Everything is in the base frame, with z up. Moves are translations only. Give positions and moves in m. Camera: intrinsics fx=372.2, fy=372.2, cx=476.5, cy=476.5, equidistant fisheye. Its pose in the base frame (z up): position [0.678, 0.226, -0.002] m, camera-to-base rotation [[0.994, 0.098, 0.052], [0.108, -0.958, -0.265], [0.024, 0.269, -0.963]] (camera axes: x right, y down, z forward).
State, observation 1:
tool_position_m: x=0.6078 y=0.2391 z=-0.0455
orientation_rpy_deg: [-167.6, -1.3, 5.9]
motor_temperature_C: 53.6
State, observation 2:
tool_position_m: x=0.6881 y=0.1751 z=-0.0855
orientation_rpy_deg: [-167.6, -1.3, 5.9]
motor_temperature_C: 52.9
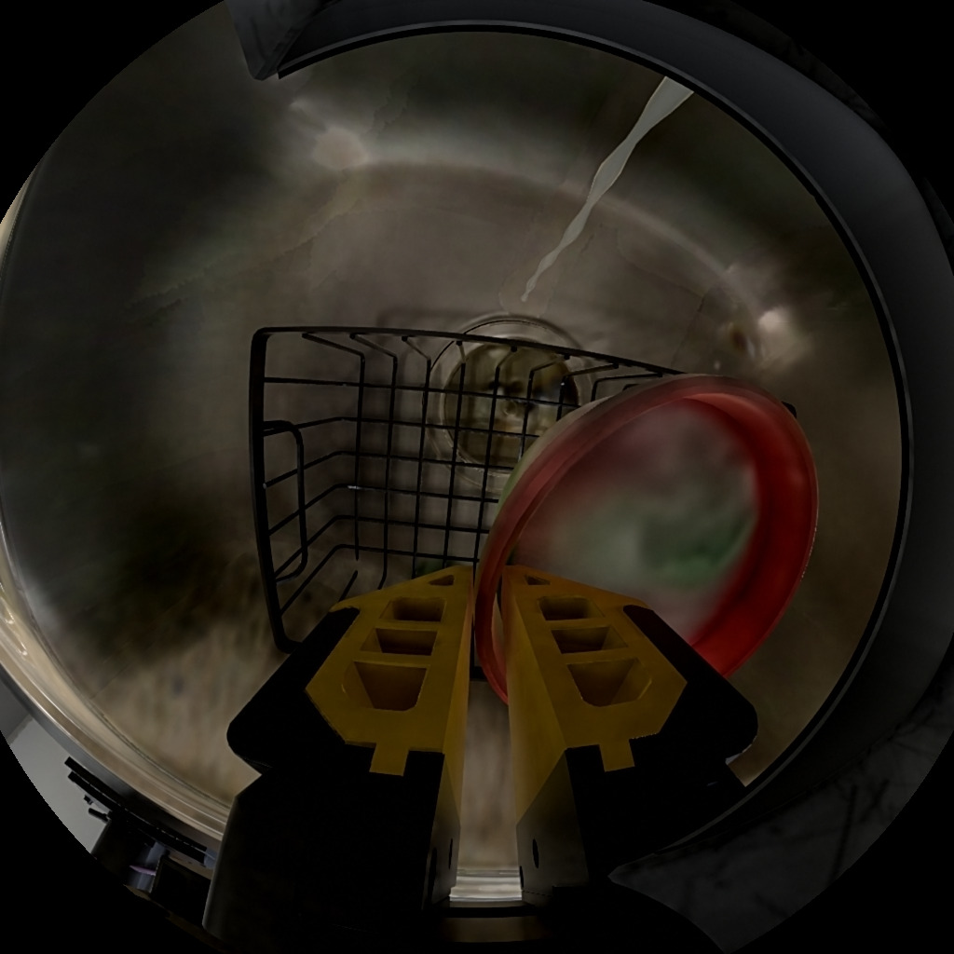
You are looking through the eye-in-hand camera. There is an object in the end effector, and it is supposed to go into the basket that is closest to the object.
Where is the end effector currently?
x=0.6881 y=0.1751 z=-0.0855
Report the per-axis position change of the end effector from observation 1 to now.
x=0.0803 y=-0.0640 z=-0.0400
